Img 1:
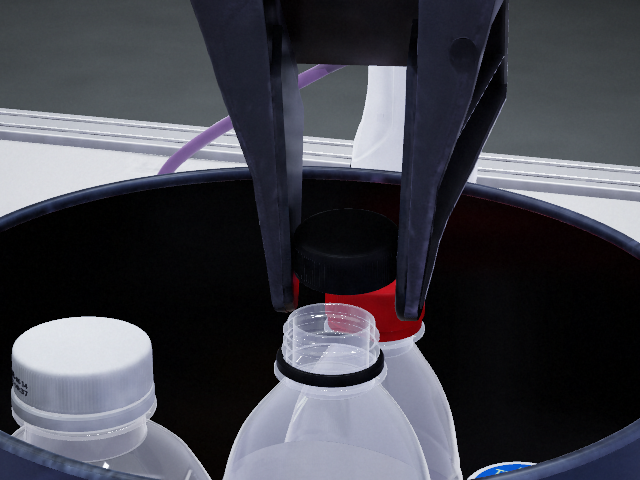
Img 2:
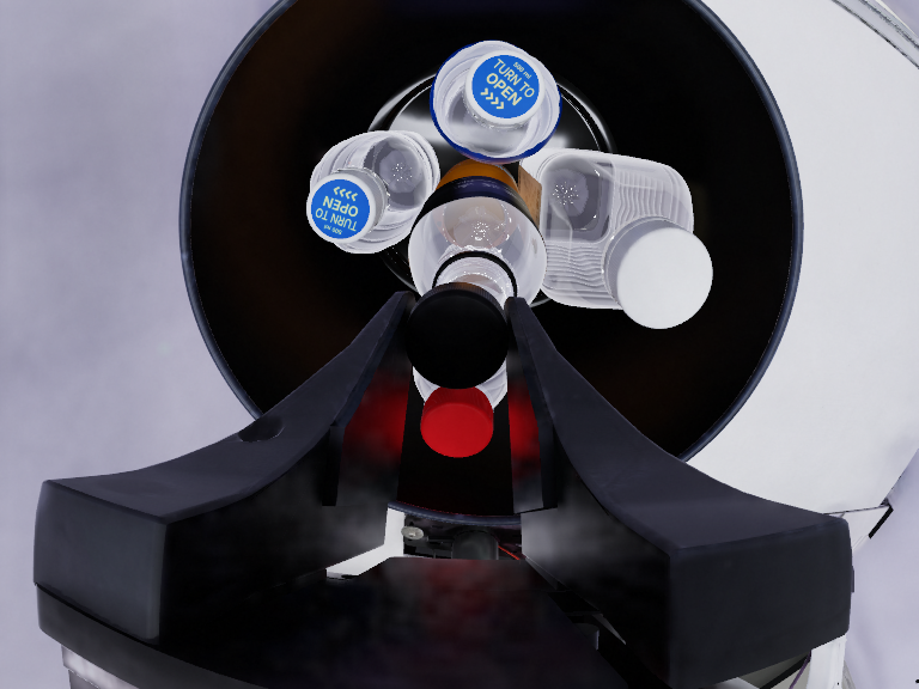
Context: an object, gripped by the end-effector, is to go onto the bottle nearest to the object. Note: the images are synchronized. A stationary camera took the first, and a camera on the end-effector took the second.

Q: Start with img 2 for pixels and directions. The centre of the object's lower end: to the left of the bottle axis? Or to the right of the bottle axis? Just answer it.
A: Left

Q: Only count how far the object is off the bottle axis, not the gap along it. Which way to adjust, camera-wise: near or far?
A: Near.

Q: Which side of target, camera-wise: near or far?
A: Far.

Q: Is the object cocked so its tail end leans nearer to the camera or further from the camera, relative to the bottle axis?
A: Nearer

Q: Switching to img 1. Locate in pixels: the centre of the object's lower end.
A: (347, 267)

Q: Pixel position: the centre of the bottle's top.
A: (331, 319)

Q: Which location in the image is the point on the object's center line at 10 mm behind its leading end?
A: (346, 236)

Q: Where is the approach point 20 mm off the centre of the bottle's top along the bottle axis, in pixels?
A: (332, 253)

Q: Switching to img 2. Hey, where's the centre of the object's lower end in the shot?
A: (458, 330)

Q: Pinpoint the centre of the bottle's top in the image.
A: (473, 305)

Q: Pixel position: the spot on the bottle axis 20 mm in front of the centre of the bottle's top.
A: (470, 331)

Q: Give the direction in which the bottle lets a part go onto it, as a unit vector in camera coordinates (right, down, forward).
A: [0.06, -0.46, 0.89]

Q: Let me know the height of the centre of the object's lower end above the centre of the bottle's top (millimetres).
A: 15.2 mm

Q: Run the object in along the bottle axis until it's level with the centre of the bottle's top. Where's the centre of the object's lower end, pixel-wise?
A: (460, 310)

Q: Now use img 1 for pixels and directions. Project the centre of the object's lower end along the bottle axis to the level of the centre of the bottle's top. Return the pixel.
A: (346, 317)
